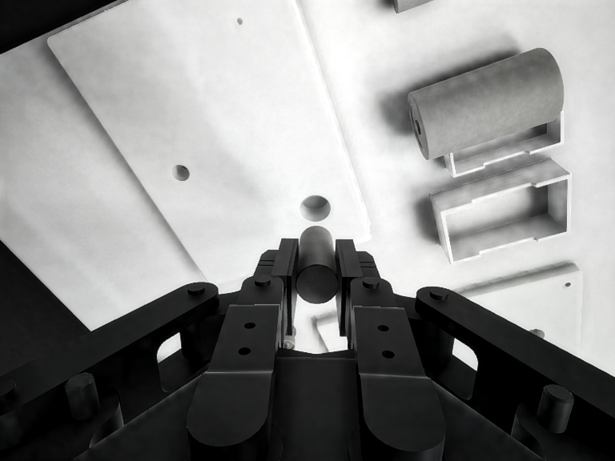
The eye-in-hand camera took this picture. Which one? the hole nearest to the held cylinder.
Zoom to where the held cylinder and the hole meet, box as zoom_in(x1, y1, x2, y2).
zoom_in(220, 160, 450, 390)
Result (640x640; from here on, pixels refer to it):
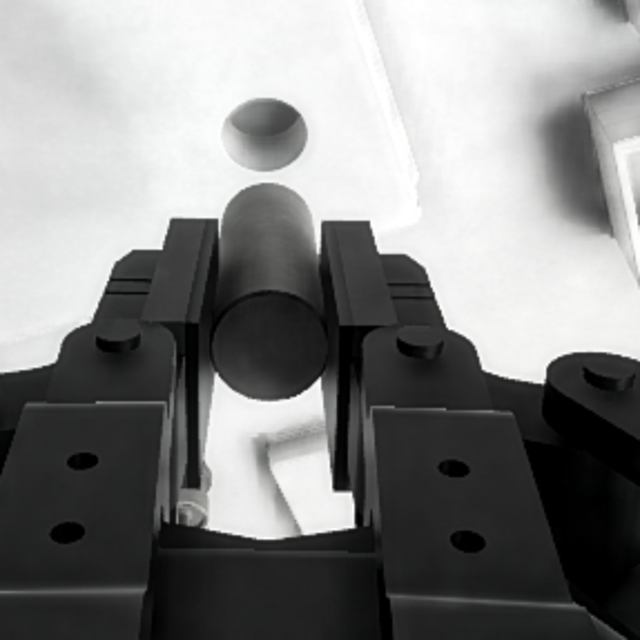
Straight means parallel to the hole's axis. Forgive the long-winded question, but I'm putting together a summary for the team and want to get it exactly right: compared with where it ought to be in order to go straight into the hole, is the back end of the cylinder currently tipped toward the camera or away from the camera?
Toward
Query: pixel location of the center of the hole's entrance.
[264, 136]
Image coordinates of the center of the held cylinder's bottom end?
[267, 225]
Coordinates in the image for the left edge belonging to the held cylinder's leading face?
[221, 227]
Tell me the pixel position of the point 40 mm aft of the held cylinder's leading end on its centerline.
[269, 319]
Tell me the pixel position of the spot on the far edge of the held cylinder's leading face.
[268, 268]
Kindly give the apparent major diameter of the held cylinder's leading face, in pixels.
92 px
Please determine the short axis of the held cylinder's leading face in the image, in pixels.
87 px
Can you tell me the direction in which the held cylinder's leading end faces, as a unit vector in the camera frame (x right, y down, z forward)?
[0.01, -0.30, 0.95]
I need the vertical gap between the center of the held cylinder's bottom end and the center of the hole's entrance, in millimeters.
30.3 mm
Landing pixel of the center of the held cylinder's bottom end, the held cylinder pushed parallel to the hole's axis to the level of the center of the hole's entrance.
[263, 135]
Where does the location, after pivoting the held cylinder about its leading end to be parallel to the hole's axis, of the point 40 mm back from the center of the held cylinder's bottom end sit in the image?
[273, 389]
